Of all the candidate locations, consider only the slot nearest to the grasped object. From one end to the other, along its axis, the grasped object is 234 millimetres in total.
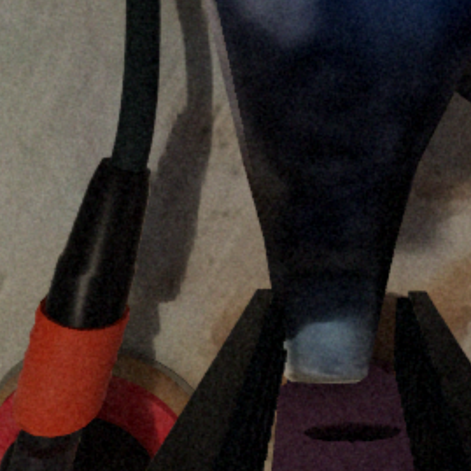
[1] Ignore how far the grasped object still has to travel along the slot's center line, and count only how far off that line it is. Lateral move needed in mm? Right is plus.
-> 12 mm
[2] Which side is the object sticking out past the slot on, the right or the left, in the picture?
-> left
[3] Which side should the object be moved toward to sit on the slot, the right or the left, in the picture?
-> right
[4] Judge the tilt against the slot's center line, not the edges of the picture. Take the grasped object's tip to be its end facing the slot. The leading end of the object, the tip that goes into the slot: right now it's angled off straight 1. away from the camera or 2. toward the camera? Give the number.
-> 1
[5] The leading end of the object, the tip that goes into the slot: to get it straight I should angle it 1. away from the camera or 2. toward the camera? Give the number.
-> 2
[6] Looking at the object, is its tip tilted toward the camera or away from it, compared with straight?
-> away
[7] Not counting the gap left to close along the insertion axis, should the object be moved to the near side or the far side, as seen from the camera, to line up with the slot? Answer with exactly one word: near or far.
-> near
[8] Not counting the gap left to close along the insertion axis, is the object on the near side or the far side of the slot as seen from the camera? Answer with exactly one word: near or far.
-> far
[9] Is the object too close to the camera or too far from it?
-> Too far
